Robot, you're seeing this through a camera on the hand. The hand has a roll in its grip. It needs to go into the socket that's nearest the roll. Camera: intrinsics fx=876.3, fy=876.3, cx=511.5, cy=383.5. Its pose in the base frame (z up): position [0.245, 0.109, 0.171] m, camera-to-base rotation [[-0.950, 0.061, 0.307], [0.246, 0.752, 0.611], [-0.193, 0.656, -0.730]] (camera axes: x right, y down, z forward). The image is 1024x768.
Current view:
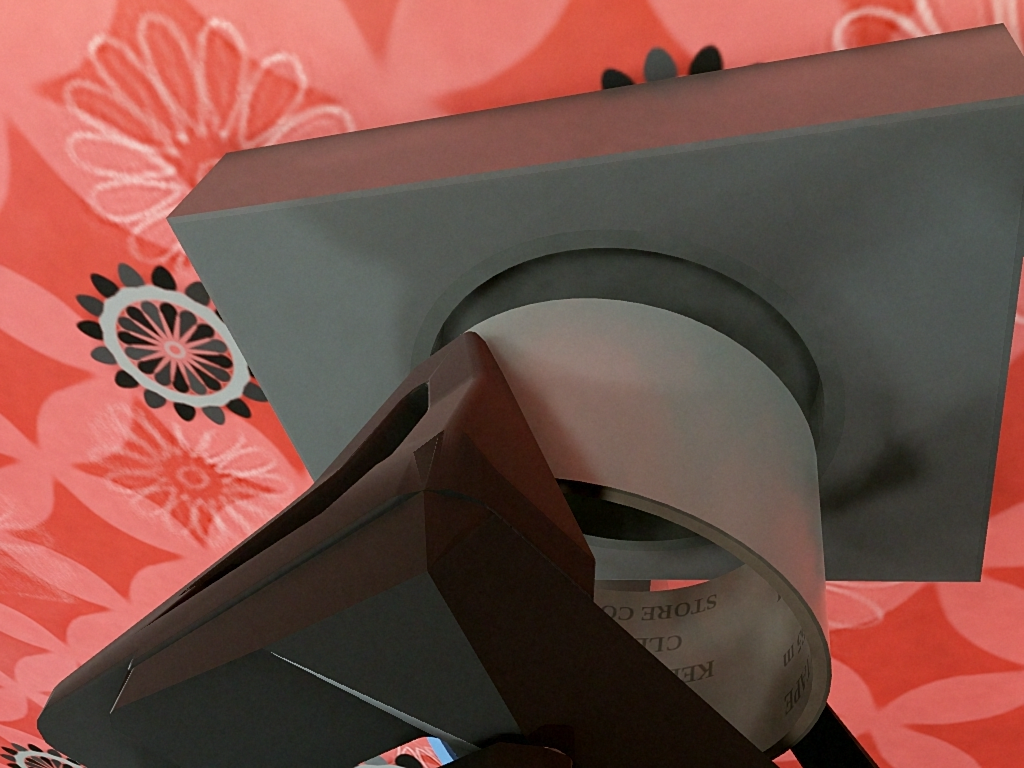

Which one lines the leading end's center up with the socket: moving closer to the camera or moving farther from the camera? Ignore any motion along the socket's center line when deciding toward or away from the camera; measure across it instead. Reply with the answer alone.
farther
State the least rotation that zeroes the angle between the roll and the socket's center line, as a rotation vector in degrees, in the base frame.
[-3, 0, 0]
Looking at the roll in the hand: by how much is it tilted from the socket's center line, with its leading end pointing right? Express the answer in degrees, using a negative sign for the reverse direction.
1
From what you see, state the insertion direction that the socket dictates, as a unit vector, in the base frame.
[0.00, 0.00, -1.00]
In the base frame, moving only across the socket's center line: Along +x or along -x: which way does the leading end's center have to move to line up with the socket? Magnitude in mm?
0.7 mm -x
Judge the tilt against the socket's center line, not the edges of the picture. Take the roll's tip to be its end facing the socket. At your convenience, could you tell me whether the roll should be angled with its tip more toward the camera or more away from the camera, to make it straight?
Toward
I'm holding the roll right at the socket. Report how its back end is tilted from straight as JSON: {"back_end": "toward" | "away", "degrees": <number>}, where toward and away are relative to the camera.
{"back_end": "toward", "degrees": 3}
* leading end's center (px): [603, 469]
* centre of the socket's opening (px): [617, 415]
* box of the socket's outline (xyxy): [427, 248, 825, 541]
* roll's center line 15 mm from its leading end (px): [592, 523]
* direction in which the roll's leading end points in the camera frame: [0.21, -0.62, 0.76]
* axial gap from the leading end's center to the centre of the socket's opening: 17.8 mm
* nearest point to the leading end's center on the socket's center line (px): [608, 474]
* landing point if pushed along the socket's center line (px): [612, 410]
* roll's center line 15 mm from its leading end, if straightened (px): [594, 525]
